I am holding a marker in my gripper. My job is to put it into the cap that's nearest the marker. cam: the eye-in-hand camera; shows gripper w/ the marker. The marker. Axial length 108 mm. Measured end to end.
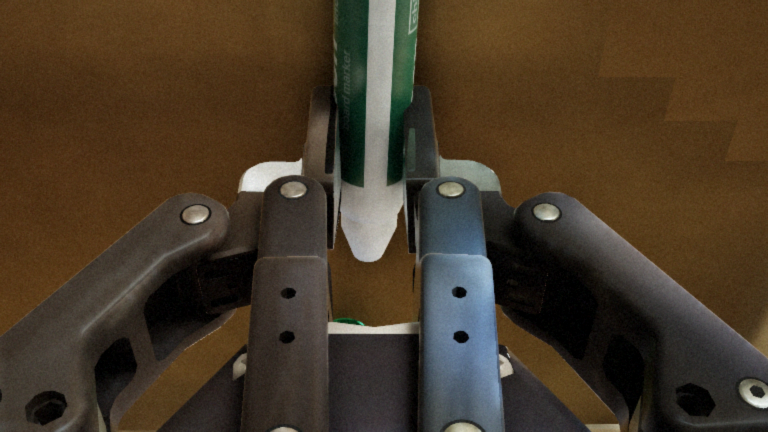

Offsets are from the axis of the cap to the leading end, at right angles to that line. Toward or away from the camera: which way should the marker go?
Away from the camera

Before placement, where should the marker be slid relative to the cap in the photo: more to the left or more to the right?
It should be slid more to the left.

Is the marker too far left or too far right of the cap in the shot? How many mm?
Right, 6.4 mm

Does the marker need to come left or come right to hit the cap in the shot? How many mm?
Left, 6.4 mm
